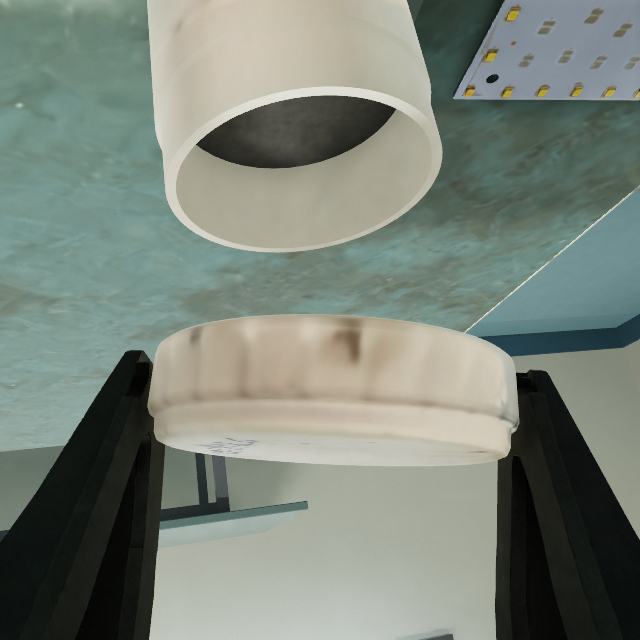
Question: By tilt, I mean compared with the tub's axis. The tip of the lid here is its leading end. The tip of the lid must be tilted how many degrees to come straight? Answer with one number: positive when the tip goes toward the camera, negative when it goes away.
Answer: -4°

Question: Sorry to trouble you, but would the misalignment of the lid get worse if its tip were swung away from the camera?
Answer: No

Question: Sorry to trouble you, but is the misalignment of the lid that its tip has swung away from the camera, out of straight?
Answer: No

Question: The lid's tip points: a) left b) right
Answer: b

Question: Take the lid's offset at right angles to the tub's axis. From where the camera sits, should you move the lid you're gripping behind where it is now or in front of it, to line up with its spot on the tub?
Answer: In front

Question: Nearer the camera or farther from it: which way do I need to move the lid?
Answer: Nearer the camera.

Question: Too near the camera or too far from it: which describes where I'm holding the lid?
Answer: Too far from it.
